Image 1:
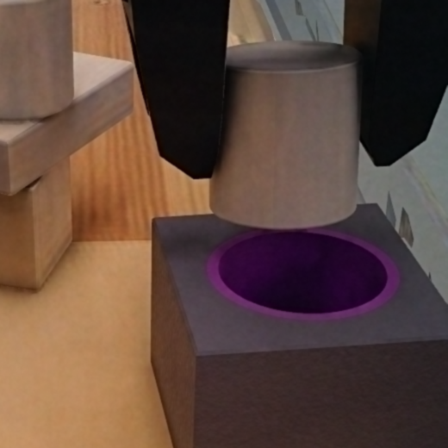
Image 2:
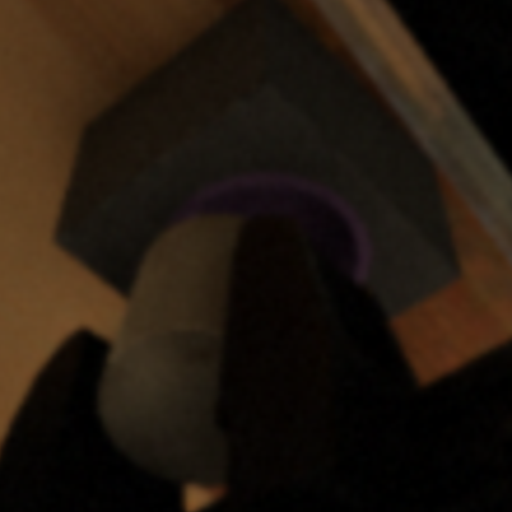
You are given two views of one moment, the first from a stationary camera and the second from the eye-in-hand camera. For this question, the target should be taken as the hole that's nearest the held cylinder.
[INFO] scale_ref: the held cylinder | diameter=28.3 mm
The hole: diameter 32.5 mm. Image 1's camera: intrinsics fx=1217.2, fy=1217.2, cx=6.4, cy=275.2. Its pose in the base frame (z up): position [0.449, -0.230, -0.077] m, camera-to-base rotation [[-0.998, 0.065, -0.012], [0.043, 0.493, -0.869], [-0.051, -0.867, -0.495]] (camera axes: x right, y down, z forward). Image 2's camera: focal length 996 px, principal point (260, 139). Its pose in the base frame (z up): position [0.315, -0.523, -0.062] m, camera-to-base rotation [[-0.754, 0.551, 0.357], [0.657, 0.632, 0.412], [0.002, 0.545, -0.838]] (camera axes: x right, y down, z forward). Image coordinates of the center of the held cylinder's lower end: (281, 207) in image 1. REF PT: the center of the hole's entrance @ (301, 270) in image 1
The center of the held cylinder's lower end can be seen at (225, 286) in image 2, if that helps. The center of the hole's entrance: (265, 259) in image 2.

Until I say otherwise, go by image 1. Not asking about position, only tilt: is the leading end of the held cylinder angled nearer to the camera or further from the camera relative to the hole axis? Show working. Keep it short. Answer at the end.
Leading end at (281, 207)
30 mm back along its center line: (285, 56)
If it were straight, that would be at (291, 62)
The difference has a component of 7.8 px further from the camera
At about 1.85 px/mm, that's 7.8 / 1.85 = 4.2 mm
Its back end leans asin(4.2 / 30) = 8° that way, so its leading end points nearer to the camera
Answer: nearer
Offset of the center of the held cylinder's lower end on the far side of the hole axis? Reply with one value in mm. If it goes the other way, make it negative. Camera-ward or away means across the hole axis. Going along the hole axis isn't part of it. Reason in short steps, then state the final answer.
Image 1: leading end at (281, 207), hole at (301, 270)
Image 2: leading end at (225, 286), hole at (265, 259)
Let g be the gap along the axis, d the offset away from image 1's camera, and s the offset to the right in image 1
s ≈ -4.7 mm
In image 1 it looks 12.2 mm out along the axis: 0.87 g + 0.49 d + 0.01 s = 12.2
In image 2 it looks 4.4 mm out along the axis: 0.64 g - 0.7 d - 0.32 s = 4.4
Solving: g = 10.8 mm, d = 5.8 mm
Answer: 5.8
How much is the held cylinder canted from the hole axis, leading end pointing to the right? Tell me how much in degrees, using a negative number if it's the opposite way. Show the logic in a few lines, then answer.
Leading end at (281, 207)
30 mm back along its center line: (285, 56)
If it were straight, that would be at (291, 62)
The difference has a component of 7.0 px to the left
At about 5.47 px/mm, that's 7.0 / 5.47 = 1.3 mm
Its back end leans asin(1.3 / 30) = 2° that way, so its leading end points to the right
Answer: 2
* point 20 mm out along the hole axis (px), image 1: (308, 178)
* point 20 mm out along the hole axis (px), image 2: (266, 340)
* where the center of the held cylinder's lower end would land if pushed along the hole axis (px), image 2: (227, 244)
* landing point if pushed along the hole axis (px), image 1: (278, 254)
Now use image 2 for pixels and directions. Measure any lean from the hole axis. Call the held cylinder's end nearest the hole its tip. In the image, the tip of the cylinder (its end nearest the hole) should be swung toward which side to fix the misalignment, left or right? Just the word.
left
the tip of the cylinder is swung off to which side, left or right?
right
